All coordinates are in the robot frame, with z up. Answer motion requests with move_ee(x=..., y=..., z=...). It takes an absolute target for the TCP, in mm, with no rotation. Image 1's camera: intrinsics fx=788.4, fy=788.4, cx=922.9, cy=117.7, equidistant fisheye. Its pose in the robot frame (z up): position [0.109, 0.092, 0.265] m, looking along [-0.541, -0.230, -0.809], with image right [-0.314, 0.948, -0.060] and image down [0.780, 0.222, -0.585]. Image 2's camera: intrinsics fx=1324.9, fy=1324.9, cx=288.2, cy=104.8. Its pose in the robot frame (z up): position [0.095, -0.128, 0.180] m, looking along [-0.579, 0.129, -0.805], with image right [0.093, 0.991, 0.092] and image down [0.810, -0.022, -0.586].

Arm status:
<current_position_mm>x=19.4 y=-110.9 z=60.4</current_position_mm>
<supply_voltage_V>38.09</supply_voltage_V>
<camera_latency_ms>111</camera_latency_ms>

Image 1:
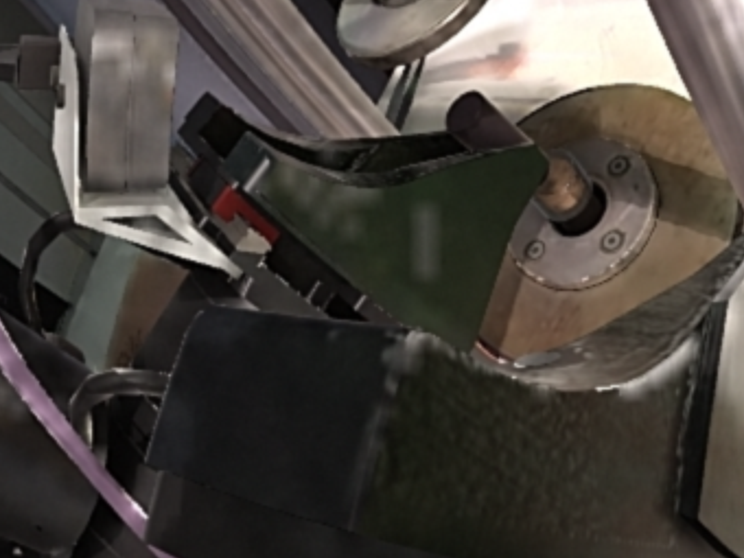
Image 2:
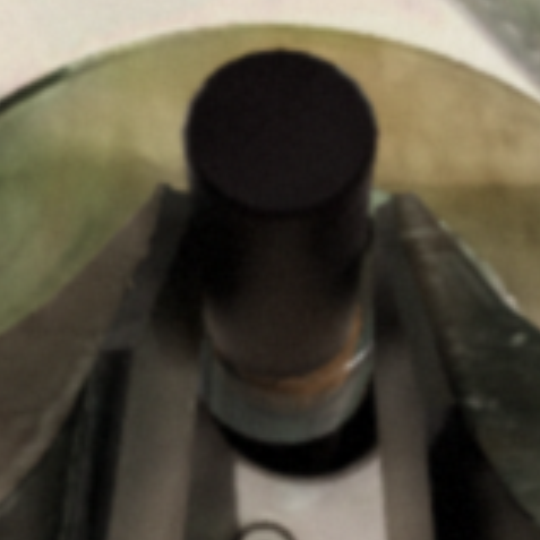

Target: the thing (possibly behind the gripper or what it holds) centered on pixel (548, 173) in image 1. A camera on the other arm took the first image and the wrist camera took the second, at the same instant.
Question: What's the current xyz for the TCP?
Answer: x=19.4 y=-110.9 z=60.4
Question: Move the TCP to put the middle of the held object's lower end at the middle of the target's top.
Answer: move_ee(x=15.3, y=-108.6, z=54.9)
